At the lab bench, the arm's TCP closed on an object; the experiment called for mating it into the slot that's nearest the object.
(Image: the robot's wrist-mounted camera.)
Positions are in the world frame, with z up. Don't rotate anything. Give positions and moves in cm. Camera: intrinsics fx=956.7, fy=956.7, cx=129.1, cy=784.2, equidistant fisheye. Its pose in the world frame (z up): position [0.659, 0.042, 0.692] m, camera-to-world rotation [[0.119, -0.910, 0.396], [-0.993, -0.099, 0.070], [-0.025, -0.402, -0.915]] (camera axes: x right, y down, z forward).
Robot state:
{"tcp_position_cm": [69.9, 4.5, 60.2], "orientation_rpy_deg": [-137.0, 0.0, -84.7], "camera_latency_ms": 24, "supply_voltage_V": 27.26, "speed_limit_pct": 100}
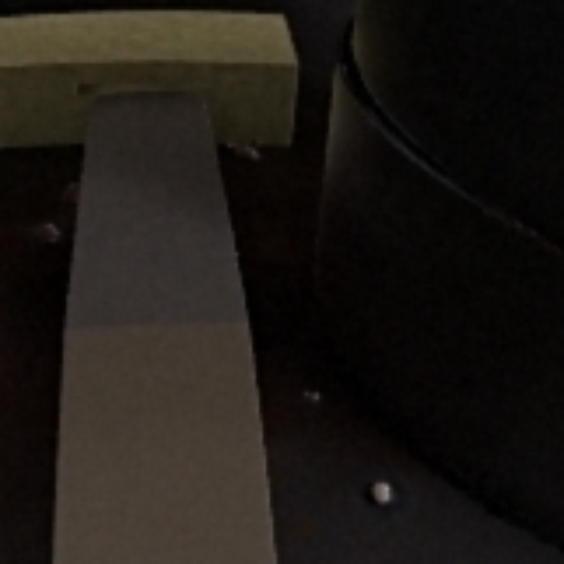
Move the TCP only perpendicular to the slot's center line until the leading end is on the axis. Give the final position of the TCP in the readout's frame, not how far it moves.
[69.9, 4.8, 60.3]
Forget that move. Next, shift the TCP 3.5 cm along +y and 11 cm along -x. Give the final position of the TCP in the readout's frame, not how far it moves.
[58.9, 8.0, 60.2]
